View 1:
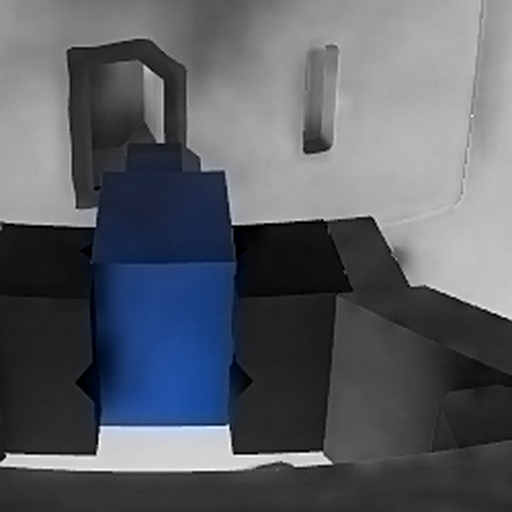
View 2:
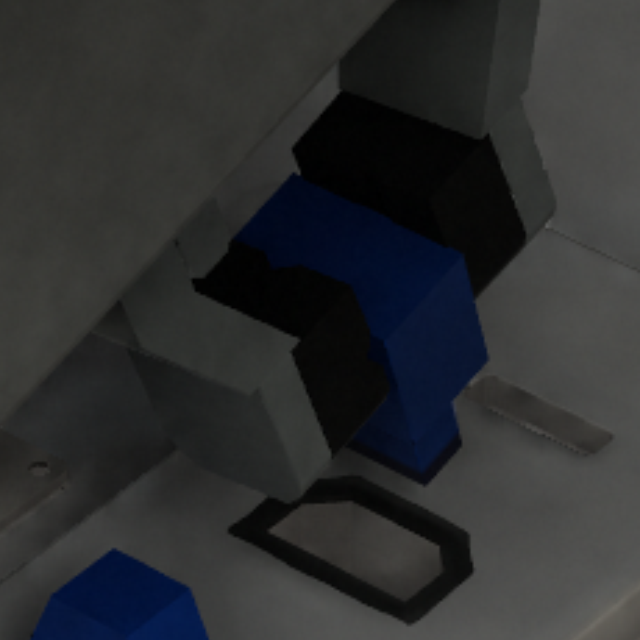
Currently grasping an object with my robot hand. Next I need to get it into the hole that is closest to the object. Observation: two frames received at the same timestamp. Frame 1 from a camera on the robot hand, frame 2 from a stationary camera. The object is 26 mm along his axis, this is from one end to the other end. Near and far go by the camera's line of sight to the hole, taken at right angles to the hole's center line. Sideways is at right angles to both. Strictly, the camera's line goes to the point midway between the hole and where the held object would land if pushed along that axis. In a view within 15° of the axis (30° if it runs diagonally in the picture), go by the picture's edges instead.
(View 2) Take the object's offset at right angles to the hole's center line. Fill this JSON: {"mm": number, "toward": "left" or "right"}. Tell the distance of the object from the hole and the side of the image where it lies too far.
{"mm": 1.9, "toward": "right"}
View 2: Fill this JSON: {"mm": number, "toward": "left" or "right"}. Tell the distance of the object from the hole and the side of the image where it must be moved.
{"mm": 1.9, "toward": "left"}
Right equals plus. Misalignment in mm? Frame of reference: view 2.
1.9 mm
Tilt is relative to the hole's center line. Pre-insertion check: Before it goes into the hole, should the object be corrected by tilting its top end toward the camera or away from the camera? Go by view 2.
Its top end should be tilted 13° away from the camera.
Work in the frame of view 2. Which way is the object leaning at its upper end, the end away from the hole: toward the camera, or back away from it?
Toward the camera
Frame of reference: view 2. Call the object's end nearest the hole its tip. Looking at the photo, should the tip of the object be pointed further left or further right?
It should be pointed further left.
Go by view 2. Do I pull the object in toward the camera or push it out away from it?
Push it out away from the camera, 1.4 mm.
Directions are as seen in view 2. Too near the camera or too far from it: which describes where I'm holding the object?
Too near the camera.
